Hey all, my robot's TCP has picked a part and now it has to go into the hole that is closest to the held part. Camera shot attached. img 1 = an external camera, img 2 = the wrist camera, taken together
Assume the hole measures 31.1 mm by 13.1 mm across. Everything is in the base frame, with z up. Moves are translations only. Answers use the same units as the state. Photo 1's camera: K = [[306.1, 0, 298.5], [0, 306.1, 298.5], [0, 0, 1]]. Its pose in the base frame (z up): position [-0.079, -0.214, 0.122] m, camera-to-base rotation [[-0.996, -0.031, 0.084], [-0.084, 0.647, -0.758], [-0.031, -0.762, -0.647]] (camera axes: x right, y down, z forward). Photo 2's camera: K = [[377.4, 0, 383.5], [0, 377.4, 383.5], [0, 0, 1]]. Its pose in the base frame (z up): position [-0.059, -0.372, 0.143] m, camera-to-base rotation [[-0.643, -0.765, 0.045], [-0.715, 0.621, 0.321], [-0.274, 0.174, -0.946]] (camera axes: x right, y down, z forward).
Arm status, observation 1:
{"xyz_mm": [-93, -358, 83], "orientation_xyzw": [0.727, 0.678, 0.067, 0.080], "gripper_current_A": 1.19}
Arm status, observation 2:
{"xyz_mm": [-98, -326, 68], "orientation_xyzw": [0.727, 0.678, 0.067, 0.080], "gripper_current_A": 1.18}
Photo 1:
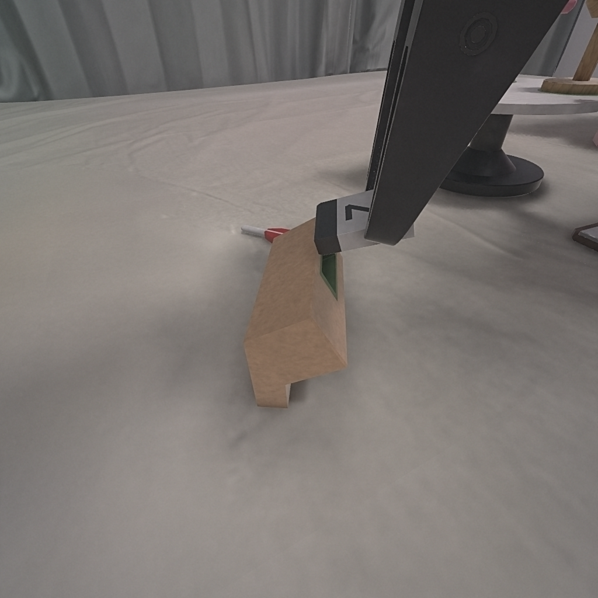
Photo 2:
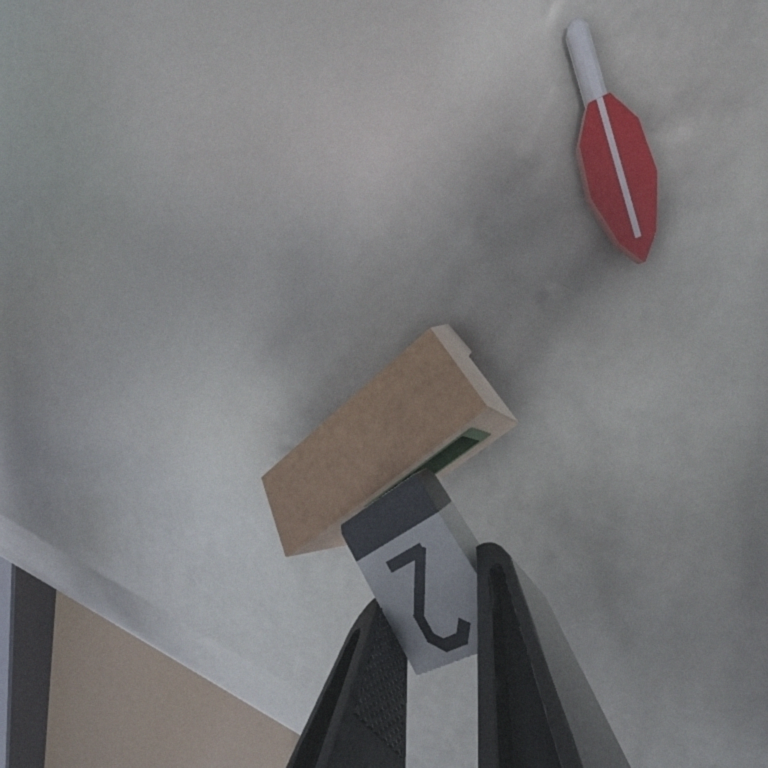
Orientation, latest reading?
[0.727, 0.678, 0.067, 0.080]
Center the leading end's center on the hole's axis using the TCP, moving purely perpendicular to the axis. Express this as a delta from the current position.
[-9, -5, -17]
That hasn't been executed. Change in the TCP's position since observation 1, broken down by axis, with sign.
[-5, 32, -15]
